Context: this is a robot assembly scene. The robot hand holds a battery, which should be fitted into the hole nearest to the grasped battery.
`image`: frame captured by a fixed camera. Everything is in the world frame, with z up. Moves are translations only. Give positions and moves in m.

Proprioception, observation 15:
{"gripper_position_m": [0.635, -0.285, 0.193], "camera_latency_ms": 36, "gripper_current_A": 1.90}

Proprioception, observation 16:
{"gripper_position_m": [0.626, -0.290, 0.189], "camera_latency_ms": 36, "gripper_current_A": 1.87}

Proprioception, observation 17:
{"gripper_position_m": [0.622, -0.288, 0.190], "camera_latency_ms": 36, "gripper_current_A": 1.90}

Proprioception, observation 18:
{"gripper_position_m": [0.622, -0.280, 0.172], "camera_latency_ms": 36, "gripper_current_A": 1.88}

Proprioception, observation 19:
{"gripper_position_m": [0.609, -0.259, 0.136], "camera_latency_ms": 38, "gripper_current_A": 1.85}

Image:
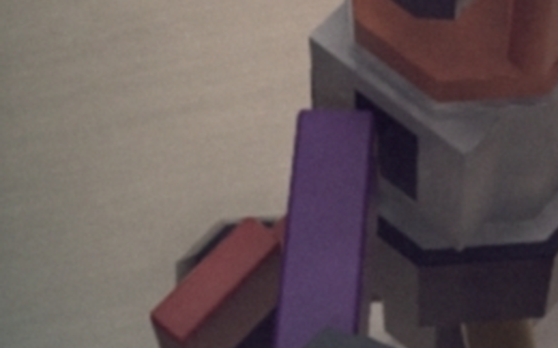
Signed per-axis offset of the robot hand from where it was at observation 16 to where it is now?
[-0.017, 0.031, -0.053]
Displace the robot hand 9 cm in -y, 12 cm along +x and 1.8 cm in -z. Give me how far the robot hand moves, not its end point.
[0.120, -0.090, -0.018]
